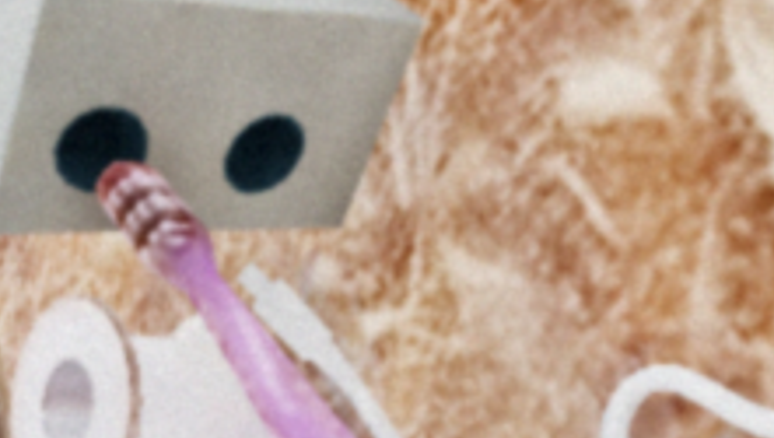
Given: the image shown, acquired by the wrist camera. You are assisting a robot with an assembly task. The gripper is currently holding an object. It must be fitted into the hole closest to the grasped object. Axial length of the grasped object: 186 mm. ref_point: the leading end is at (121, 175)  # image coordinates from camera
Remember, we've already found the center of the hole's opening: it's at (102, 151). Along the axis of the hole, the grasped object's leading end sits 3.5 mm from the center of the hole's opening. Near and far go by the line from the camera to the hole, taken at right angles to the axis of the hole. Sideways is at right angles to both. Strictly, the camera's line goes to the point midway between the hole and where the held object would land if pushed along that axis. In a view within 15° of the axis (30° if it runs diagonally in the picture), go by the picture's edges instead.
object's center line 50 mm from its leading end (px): (231, 327)
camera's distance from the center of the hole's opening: 25.4 cm
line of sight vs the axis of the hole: 40°
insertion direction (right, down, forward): [-0.46, -0.57, 0.68]
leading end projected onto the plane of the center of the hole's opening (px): (114, 166)

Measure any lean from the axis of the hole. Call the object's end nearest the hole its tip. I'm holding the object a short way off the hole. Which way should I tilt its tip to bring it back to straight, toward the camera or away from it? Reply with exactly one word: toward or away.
toward

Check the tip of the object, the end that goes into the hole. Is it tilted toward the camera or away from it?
Away from it

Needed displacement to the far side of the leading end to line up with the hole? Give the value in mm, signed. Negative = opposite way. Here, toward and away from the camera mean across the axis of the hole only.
-4.8

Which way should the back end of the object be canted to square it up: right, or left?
It should be canted right.

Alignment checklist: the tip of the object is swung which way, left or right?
right
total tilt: 4°
